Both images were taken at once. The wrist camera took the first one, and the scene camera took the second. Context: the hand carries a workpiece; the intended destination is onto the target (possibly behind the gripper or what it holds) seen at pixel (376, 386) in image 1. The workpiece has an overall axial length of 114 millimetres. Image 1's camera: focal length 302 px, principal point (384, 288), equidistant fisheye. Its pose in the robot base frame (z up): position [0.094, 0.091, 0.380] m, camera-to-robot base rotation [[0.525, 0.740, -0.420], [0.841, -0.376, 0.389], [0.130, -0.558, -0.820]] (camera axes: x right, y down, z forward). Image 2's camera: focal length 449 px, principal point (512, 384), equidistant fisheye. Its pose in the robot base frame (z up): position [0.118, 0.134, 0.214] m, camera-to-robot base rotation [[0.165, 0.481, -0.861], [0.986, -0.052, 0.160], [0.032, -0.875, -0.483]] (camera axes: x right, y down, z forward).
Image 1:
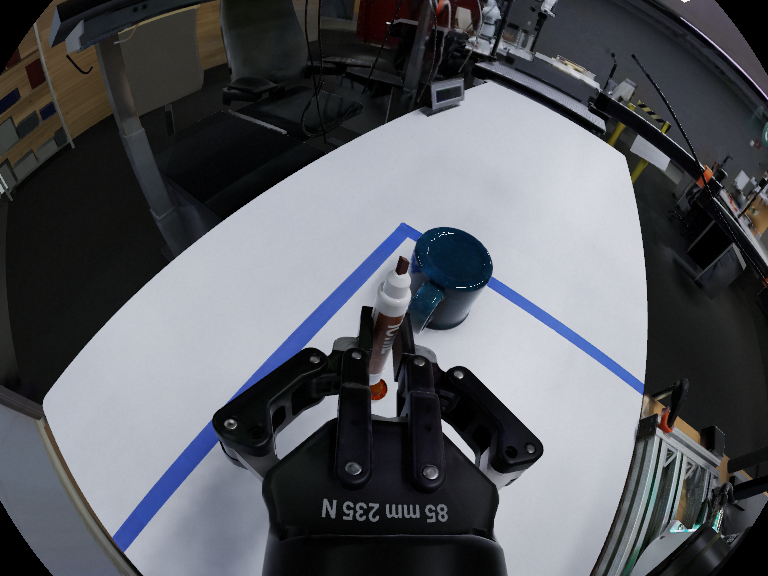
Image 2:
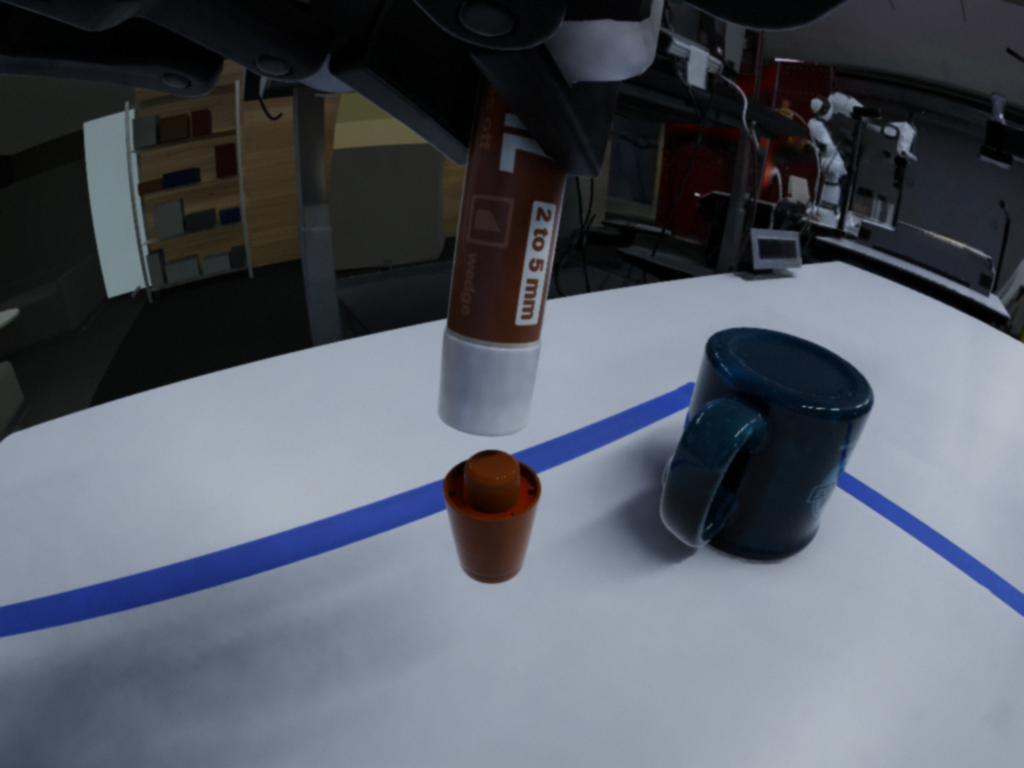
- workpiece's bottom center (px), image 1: (369, 374)
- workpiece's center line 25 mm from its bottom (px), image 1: (374, 357)
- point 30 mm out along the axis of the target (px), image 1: (381, 374)
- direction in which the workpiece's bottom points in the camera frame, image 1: [-0.18, 0.68, 0.71]
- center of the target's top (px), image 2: (492, 463)
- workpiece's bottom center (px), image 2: (482, 415)
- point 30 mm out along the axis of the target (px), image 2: (494, 306)
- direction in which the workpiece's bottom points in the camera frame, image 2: [-0.14, 0.92, 0.36]
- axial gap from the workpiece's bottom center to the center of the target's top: 4 mm
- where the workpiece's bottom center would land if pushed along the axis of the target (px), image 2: (482, 433)
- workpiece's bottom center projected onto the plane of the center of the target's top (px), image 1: (368, 376)
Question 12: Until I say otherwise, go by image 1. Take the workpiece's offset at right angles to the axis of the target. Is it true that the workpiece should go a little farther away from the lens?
No
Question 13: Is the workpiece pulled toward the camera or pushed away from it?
pushed
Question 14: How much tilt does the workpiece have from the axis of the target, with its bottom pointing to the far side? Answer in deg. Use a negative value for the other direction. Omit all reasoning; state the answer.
-9.9
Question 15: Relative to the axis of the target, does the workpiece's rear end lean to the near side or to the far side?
far side
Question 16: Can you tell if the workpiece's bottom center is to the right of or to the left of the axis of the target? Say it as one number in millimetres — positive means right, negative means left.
-8
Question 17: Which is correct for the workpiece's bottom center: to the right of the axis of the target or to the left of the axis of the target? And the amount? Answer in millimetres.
left, 8 mm
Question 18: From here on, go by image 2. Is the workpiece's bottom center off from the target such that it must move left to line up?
no
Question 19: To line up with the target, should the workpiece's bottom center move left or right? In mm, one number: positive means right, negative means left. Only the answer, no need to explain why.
+2
